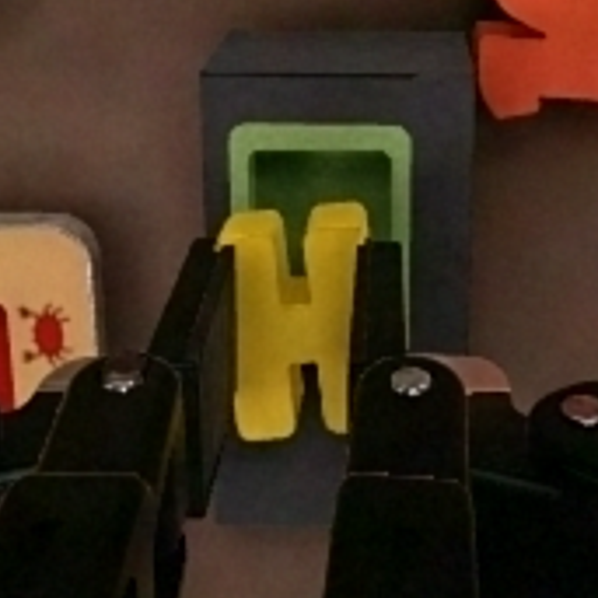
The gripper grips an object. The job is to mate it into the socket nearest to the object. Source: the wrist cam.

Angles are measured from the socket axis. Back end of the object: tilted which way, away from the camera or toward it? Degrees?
Toward the camera, 6°

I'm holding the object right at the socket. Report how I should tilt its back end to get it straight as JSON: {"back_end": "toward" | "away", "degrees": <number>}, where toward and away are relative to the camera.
{"back_end": "away", "degrees": 6}

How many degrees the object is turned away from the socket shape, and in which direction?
6° counterclockwise

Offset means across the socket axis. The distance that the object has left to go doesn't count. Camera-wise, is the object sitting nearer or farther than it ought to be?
farther

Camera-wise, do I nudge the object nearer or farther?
nearer

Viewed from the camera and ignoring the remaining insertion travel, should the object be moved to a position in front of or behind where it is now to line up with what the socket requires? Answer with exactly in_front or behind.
in_front
